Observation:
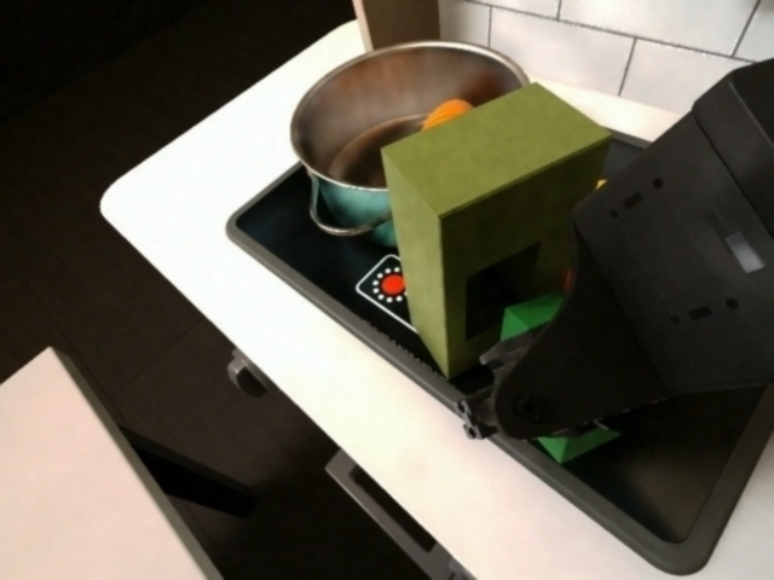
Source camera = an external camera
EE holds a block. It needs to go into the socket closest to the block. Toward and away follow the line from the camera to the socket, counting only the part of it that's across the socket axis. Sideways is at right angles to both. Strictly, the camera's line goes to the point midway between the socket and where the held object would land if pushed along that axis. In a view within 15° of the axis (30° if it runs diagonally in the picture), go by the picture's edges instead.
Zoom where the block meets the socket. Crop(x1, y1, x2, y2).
crop(390, 180, 630, 420)
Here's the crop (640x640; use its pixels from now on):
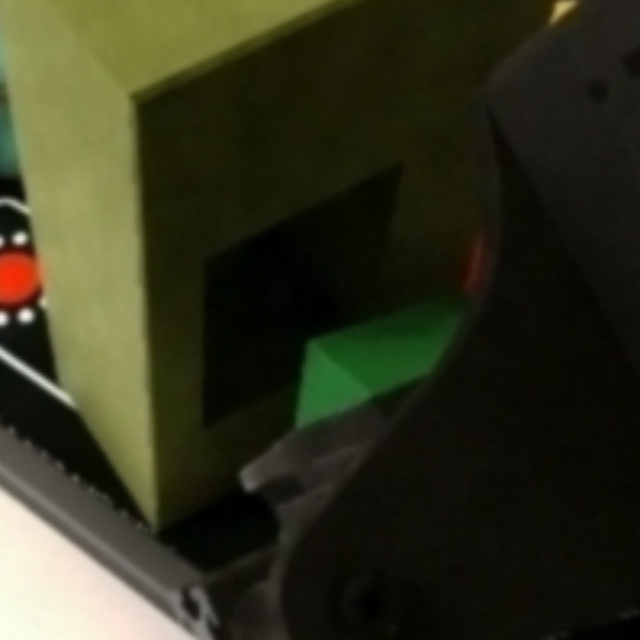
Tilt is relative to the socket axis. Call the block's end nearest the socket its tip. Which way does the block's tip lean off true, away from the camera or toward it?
Away
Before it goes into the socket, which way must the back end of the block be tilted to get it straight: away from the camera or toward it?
The back end must be tilted 14° away from the camera.
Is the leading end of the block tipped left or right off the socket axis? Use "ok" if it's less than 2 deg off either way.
Left
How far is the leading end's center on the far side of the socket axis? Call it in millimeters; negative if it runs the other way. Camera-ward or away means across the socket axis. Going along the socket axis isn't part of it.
19
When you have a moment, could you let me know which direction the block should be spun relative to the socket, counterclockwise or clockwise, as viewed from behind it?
Counterclockwise
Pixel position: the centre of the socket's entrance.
(294, 307)
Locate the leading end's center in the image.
(366, 427)
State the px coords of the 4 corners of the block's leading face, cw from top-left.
(305, 339), (466, 287), (417, 500), (274, 556)
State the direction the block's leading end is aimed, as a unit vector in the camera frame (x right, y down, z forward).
[-0.41, -0.50, 0.76]
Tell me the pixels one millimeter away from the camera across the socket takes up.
3.3
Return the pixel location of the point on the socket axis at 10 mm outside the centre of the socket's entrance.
(340, 362)
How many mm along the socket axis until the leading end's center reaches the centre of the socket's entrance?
12 mm
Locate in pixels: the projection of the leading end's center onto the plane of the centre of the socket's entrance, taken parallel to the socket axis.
(314, 364)
